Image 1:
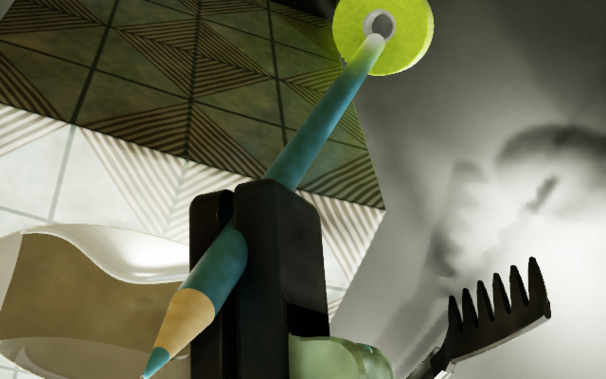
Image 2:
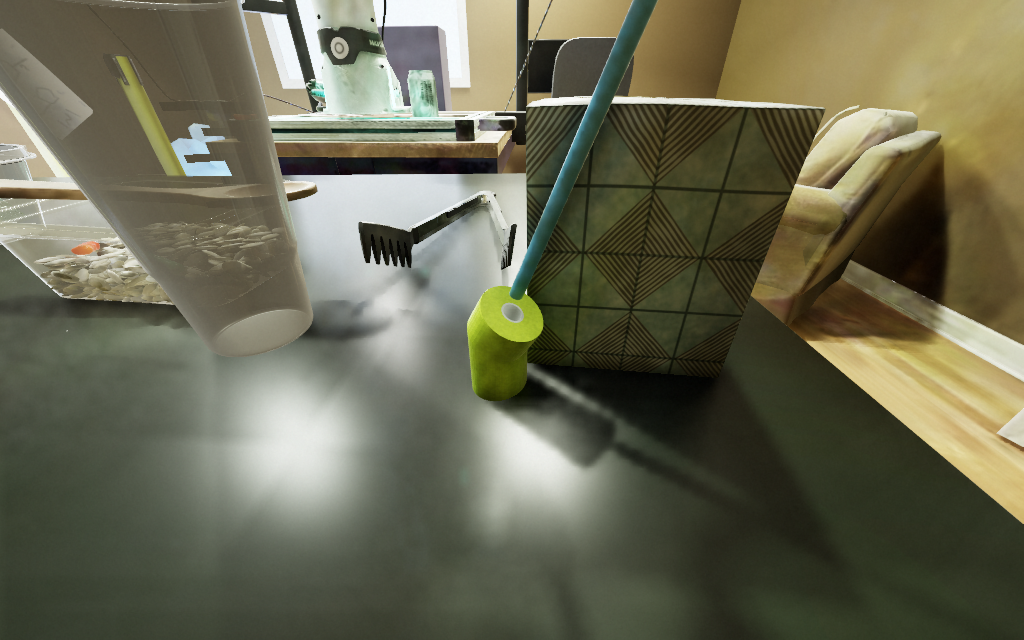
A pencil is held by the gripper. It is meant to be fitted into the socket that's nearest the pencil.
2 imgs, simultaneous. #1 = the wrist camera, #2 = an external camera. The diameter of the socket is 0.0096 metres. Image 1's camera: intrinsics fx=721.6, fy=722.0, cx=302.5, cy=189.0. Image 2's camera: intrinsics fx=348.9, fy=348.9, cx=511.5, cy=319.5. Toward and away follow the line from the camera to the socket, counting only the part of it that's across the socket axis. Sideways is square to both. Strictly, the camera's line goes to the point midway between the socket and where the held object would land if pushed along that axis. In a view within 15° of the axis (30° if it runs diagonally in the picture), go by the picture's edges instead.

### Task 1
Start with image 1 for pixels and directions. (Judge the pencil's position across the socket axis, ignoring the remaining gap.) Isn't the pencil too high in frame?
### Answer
No

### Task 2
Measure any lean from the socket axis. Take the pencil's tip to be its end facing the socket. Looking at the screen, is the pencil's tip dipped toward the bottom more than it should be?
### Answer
No

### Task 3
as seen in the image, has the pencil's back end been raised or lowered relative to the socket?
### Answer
it's been lowered.
